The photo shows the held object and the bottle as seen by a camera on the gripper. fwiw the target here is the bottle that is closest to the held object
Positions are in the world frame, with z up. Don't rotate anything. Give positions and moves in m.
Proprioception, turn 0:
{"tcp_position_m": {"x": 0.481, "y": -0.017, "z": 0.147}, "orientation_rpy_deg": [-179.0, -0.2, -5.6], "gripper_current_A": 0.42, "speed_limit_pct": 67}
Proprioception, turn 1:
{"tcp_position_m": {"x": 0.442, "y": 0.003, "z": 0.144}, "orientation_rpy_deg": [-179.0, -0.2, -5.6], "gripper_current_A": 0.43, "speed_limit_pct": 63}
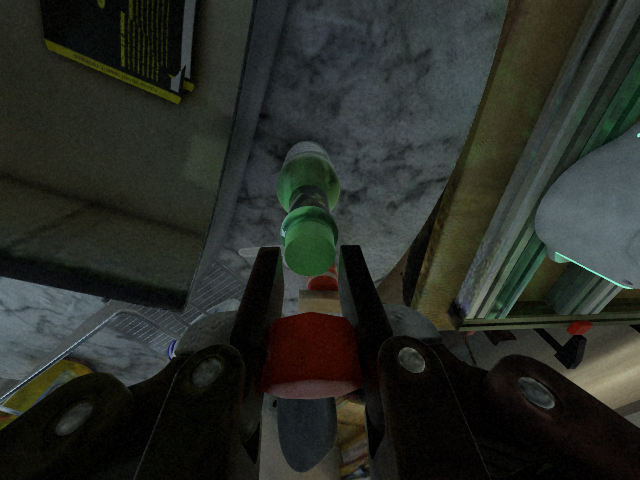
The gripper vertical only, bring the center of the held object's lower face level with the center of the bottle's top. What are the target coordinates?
{"x": 0.442, "y": 0.003, "z": 0.106}
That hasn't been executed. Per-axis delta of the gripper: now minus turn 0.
{"x": -0.039, "y": 0.020, "z": -0.003}
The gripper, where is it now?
{"x": 0.442, "y": 0.003, "z": 0.144}
